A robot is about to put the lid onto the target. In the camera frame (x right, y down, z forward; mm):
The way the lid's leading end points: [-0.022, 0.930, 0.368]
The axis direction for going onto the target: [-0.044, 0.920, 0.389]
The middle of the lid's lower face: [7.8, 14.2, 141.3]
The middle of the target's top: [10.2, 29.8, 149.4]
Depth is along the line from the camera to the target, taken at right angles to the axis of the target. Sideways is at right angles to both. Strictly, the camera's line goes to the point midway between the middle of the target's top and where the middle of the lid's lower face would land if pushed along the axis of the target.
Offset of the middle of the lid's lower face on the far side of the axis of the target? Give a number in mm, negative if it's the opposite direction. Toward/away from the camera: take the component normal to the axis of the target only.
-1.6
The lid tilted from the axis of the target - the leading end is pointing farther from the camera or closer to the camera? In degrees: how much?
closer, 1°
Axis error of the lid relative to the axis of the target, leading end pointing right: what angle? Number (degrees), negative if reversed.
1
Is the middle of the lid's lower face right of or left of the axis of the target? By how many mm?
left, 3.0 mm
